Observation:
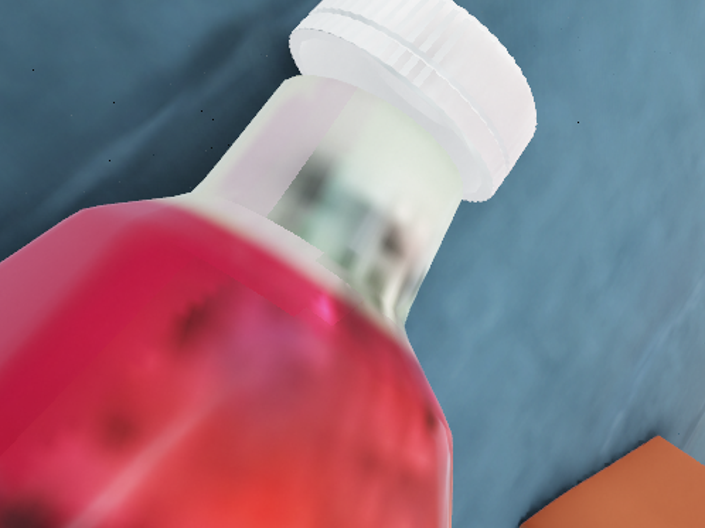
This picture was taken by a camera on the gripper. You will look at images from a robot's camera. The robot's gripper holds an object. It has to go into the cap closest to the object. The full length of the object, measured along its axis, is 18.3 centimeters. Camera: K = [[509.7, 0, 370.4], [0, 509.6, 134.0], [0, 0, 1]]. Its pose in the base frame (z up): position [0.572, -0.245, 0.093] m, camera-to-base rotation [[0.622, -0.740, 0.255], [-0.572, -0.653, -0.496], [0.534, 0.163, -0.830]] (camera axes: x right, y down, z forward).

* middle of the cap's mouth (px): [386, 120]
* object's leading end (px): [367, 147]
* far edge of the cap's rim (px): [368, 141]
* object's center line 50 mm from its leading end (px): [156, 479]
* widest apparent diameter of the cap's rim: 229 px
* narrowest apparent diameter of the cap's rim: 69 px
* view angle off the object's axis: 67 degrees
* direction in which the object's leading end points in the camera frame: [0.49, -0.77, 0.41]
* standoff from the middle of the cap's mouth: 5 mm
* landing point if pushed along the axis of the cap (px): [386, 125]
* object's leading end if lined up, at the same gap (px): [367, 143]
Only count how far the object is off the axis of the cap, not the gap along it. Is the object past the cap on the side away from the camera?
Yes
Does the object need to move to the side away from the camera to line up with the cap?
No
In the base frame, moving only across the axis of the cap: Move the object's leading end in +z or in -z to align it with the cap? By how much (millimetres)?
+z, 2 mm
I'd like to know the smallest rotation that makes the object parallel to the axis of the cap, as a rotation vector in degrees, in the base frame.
[0, -12, -1]
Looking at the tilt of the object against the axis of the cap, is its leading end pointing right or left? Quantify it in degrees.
left, 7 degrees
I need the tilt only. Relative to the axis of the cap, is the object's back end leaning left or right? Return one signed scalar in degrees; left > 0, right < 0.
-7
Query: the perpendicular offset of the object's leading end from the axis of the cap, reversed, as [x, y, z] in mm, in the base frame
[0.0, 1.5, 1.6]
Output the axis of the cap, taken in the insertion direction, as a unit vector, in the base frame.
[1.00, 0.00, 0.00]
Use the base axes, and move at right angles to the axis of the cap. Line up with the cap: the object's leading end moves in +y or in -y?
+y
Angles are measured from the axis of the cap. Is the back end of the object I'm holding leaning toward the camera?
Yes.
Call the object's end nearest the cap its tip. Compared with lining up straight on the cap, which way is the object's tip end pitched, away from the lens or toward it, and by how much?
Away from the lens, 9°
